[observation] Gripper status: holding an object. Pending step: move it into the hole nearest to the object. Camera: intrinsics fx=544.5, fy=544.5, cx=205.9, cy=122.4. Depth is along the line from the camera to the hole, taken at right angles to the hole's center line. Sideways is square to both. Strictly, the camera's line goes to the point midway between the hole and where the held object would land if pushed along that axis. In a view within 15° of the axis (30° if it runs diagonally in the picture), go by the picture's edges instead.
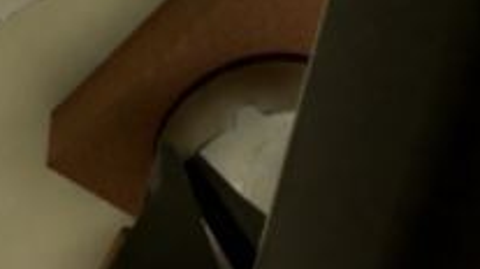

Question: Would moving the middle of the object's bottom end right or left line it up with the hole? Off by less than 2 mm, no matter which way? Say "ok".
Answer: ok
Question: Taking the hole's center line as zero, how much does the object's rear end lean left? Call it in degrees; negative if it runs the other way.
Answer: 1
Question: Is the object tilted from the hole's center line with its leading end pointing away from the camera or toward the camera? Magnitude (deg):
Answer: away, 3°
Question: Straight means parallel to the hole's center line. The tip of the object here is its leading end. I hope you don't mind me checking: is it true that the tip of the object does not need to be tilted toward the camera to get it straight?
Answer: No
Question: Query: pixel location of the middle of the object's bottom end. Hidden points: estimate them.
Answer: [263, 157]
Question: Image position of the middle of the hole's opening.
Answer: [261, 149]
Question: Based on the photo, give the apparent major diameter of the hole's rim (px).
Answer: 220 px
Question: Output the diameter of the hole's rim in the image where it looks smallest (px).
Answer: 165 px
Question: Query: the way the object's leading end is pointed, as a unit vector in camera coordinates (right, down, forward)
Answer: [-0.14, -0.55, 0.83]
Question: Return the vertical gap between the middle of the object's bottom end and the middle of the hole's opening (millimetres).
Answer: 5.3 mm
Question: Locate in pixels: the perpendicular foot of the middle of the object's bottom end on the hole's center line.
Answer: [265, 157]
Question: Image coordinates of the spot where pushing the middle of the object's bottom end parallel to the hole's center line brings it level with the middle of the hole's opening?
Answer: [259, 148]
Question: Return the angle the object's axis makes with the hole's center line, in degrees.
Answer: 3°
